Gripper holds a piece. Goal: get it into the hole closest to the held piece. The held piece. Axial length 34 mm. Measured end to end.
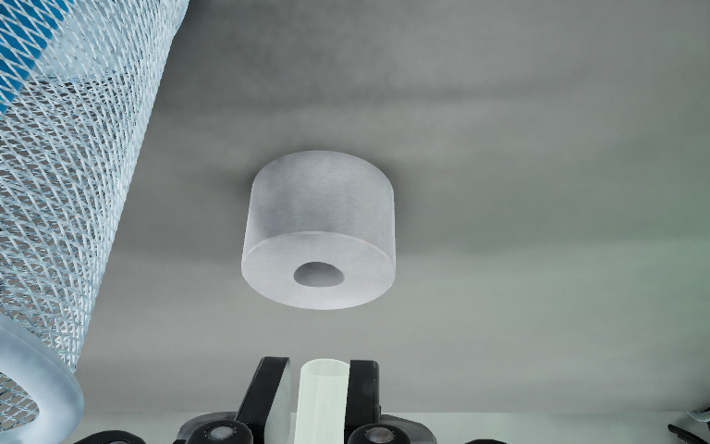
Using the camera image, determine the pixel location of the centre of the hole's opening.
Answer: [318, 275]
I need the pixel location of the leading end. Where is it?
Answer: [328, 369]
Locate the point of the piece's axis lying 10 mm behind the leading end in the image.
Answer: [326, 405]
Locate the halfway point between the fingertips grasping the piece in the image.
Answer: [324, 399]
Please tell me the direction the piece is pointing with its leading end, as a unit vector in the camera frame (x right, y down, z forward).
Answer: [0.04, -0.83, 0.55]
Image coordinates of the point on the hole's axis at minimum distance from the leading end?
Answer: [313, 375]
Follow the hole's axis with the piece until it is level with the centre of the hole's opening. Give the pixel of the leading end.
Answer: [332, 267]
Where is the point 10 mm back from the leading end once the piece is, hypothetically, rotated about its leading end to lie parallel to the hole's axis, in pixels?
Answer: [326, 405]
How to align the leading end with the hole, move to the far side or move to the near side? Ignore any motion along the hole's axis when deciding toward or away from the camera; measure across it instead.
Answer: far side
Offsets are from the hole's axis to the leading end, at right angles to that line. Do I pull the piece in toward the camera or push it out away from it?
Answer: Push it out away from the camera, 5.3 mm.
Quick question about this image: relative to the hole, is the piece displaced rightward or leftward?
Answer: It's displaced rightward.
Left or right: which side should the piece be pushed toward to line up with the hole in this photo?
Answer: left
